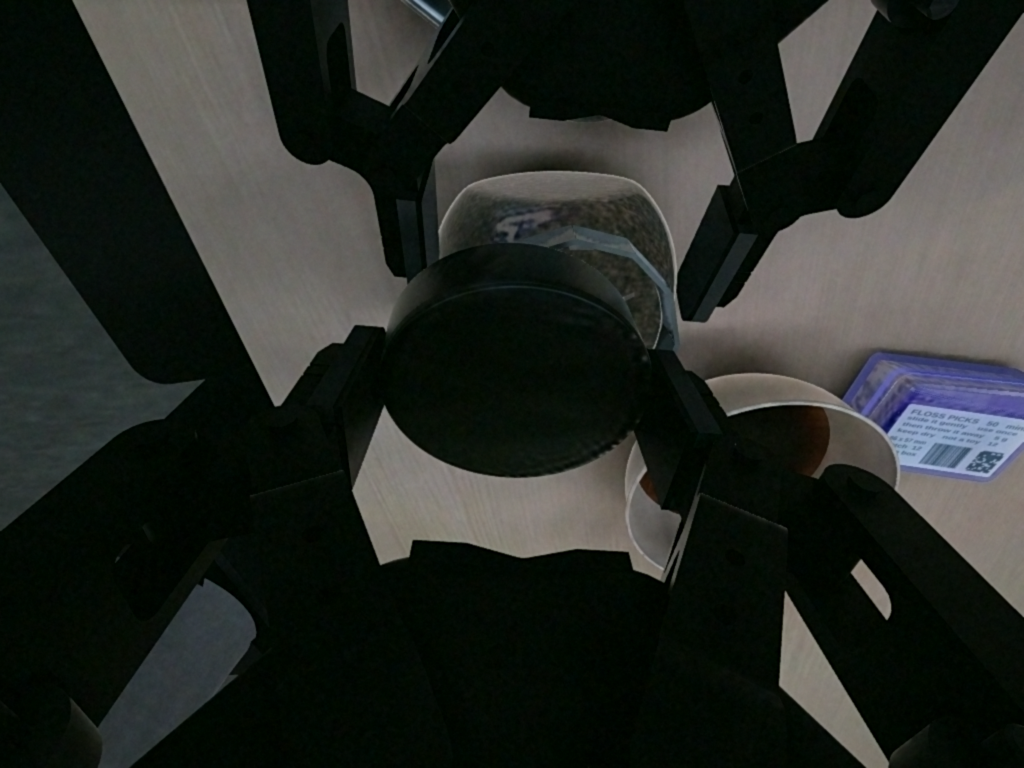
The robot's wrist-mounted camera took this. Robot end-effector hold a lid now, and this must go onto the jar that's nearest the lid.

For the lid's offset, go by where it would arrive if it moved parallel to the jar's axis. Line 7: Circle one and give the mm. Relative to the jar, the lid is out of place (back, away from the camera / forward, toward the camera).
Forward, toward the camera, 2.5 mm
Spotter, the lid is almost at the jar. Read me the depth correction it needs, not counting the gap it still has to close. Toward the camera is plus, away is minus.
-2.5 mm
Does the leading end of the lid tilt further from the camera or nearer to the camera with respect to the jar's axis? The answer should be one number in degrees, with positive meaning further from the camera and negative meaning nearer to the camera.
-9.8
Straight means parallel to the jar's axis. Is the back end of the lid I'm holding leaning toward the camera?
No.
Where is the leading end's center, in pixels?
(511, 356)
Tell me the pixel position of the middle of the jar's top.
(572, 346)
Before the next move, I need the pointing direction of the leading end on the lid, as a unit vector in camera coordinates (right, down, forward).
[0.02, -0.68, 0.73]
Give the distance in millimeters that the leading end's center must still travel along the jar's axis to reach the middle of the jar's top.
7.8 mm
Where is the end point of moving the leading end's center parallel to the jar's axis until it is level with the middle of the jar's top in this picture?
(511, 342)
